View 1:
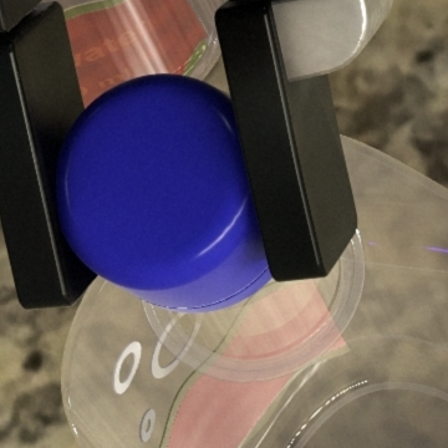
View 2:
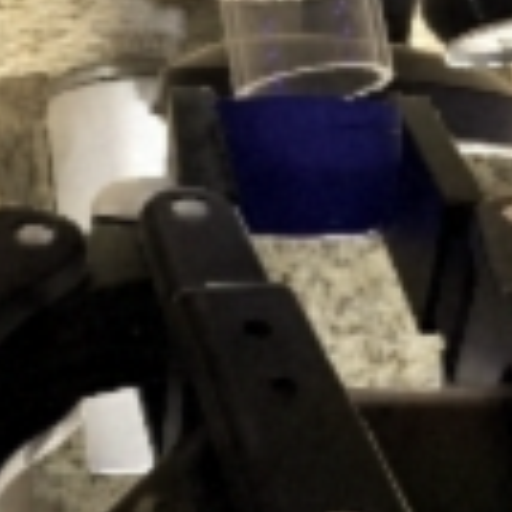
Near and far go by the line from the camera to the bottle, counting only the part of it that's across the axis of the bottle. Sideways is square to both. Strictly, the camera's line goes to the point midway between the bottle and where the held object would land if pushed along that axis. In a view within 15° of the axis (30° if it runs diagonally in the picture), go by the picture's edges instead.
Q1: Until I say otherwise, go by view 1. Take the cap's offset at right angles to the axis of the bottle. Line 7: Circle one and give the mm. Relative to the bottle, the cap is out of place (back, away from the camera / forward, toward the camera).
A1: Back, away from the camera, 2.6 mm

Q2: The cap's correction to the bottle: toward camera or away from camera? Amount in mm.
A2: Toward camera, 2.6 mm.

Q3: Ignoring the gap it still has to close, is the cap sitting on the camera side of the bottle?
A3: No

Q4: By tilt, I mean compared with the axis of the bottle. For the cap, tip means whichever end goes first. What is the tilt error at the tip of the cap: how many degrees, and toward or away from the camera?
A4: 4° away from the camera

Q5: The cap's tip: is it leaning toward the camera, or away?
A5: away

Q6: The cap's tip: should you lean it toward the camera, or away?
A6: toward

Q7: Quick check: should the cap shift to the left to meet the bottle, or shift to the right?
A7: It should shift to the right.

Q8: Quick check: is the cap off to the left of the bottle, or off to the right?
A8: It's off to the left.

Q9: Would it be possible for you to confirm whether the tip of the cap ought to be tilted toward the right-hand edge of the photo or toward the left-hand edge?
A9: It ought to be tilted toward the left-hand edge.

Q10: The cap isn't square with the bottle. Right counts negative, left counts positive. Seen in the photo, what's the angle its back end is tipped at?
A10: 12°
